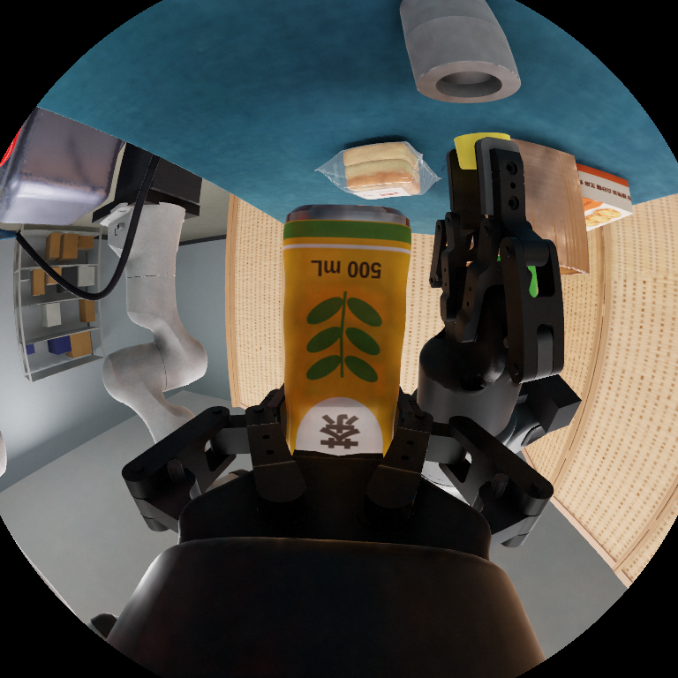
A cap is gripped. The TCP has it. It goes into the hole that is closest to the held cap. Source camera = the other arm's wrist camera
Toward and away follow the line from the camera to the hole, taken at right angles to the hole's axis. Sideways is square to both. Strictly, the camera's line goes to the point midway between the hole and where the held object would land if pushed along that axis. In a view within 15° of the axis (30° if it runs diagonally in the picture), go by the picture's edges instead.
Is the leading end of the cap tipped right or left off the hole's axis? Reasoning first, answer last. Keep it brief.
Leading end at [481, 137]
10 mm back along its center line: [485, 154]
If it were straight, that would be at [484, 154]
The difference has a component of 0.9 px right
At about 1.82 px/mm, that's 0.9 / 1.82 = 0.5 mm
Its tail end leans asin(0.5 / 10) = 3° that way, so its leading end points left
So: Left
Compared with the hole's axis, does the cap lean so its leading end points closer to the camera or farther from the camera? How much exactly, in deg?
Closer, 6 degrees
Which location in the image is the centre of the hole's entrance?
[469, 85]
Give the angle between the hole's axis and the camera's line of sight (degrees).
65 degrees
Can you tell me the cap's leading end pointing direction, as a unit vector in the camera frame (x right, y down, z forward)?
[-0.23, -0.84, -0.49]
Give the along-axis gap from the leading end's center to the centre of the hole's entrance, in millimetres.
32.0 mm
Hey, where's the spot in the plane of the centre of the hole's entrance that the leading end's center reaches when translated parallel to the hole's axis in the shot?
[471, 86]
